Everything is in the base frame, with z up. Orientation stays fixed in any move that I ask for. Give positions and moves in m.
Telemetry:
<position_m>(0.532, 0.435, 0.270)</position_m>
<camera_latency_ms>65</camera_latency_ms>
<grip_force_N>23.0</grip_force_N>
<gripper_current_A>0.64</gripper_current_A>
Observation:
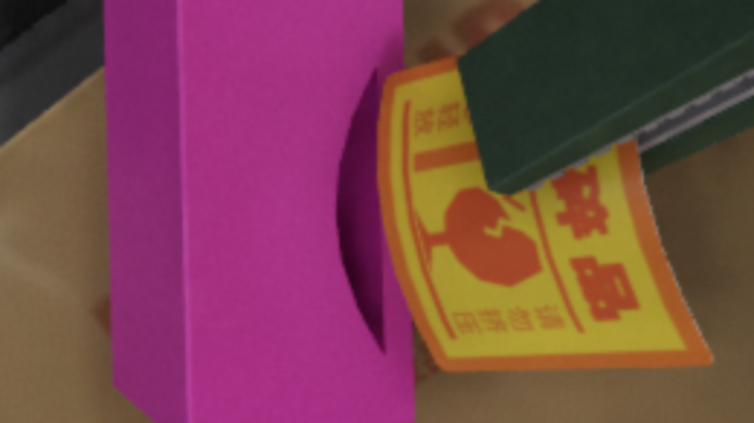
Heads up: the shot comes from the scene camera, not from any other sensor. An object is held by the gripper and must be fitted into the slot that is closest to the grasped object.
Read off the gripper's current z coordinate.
0.270 m

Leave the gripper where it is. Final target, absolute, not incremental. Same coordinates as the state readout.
(0.532, 0.435, 0.270)
